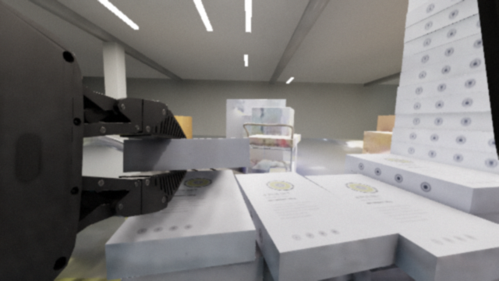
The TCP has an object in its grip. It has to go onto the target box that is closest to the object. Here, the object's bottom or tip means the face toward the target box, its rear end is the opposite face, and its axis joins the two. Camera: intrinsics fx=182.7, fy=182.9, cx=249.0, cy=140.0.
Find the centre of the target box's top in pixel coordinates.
[196, 190]

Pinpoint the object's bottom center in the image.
[199, 164]

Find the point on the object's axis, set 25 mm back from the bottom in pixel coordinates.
[199, 146]

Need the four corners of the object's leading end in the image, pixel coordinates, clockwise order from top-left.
[122, 172], [173, 163], [233, 160], [250, 166]

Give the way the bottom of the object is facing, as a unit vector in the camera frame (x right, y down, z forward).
[0.03, 1.00, -0.07]

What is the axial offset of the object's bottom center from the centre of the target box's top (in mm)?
27.8 mm

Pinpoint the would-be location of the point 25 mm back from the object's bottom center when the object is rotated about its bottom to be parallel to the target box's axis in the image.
[199, 147]

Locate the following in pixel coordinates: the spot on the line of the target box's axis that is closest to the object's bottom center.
[196, 169]

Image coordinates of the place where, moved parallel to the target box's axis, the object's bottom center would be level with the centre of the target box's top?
[199, 183]

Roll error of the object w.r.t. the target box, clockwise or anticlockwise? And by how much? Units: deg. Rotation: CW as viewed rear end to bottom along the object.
clockwise, 1 degree

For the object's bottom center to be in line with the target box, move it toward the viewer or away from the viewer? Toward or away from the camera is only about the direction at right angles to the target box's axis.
toward

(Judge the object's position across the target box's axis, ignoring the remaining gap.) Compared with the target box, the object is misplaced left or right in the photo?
Right

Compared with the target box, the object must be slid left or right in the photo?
Left

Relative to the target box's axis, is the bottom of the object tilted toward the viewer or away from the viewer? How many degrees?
toward, 11 degrees

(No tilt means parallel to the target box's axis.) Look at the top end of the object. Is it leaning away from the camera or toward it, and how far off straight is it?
Away from the camera, 11 degrees
